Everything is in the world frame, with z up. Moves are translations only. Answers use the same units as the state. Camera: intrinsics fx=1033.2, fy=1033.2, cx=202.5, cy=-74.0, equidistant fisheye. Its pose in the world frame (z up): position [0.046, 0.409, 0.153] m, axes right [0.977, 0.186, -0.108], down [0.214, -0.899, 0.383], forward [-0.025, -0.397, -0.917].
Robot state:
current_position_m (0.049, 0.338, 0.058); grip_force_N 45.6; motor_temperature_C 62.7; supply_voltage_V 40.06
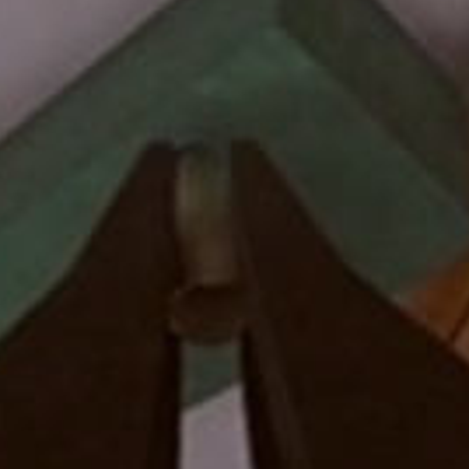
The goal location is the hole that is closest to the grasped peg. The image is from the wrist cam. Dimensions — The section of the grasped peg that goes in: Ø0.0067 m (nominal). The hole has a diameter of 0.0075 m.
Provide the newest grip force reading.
45.6 N

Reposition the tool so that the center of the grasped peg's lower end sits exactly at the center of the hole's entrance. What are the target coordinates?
(0.049, 0.336, 0.056)

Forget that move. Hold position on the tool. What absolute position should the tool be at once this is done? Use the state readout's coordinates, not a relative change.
(0.049, 0.338, 0.058)
